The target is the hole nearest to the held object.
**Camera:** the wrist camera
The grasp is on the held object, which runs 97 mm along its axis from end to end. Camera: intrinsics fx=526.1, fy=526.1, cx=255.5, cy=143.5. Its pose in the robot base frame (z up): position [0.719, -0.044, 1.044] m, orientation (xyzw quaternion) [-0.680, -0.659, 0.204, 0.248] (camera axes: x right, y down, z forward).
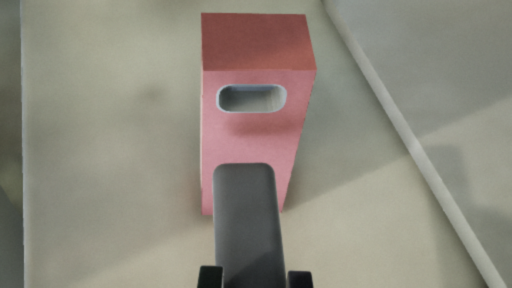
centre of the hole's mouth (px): (251, 98)
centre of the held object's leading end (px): (242, 167)
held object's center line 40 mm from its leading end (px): (249, 266)
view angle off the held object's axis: 60 degrees
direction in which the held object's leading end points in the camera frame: [-0.08, -0.84, 0.54]
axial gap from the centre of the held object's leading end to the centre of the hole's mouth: 19.1 mm
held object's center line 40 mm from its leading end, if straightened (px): (250, 263)
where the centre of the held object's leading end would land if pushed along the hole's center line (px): (239, 128)

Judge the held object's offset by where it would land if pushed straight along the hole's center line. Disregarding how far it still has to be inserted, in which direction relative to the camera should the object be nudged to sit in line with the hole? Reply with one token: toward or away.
toward

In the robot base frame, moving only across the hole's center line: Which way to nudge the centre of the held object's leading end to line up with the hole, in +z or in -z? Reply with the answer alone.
+z

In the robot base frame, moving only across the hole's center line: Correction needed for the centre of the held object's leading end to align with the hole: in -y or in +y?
+y

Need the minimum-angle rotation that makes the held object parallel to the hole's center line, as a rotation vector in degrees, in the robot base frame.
[0, -4, 0]

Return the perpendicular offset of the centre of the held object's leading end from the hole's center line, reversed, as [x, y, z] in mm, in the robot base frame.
[-0.1, 4.0, 18.1]

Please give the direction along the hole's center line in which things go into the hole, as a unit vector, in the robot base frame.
[-1.00, -0.03, 0.00]

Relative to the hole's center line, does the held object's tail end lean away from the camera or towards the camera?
away

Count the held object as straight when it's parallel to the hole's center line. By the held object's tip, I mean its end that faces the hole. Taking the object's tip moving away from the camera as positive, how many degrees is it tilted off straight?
-4°
